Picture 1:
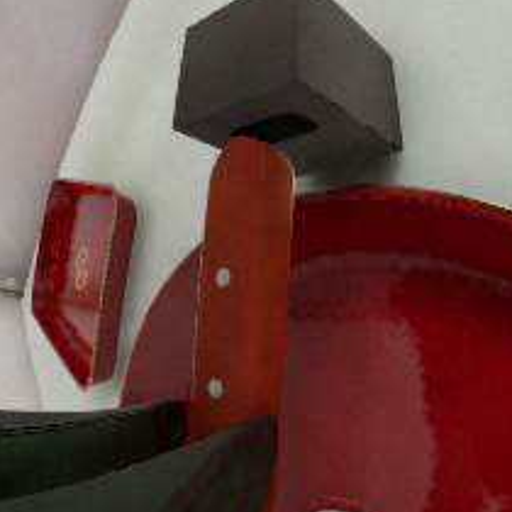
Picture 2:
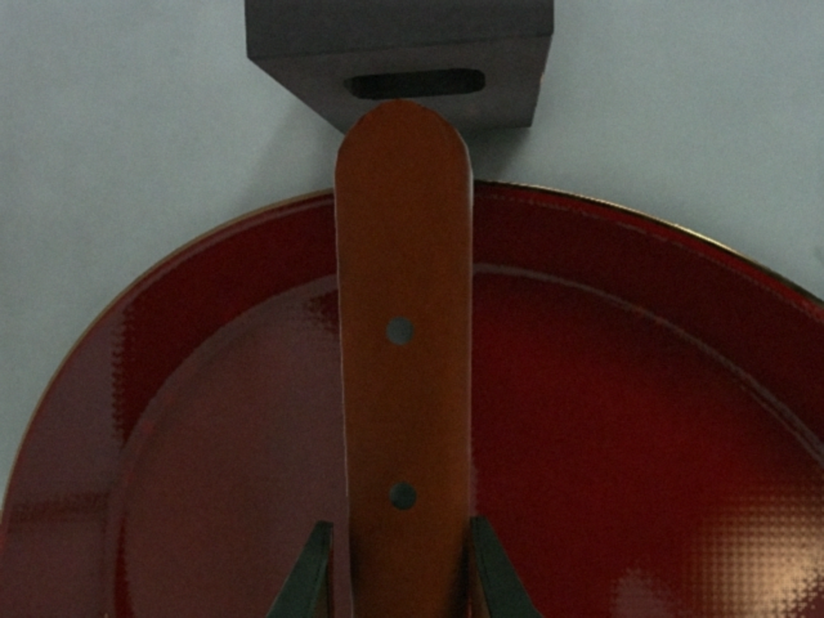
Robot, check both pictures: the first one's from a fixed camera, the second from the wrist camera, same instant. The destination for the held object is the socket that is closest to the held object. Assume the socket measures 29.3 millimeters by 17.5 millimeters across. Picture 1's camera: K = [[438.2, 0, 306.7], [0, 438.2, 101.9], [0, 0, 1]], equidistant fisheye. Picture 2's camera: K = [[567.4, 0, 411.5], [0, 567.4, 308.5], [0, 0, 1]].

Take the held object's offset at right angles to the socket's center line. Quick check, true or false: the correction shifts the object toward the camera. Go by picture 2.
False
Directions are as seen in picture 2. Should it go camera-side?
No.
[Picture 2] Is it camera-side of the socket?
Yes.
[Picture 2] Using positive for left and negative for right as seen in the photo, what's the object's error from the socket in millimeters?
+2.6 mm
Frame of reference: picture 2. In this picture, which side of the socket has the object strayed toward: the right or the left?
It has strayed toward the left.
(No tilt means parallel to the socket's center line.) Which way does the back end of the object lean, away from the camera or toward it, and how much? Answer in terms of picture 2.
Toward the camera, 5.0 degrees.
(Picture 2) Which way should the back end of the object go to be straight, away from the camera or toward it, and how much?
Away from the camera, 5.0 degrees.
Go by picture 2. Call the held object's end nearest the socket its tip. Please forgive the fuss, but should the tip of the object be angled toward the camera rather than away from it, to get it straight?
Yes
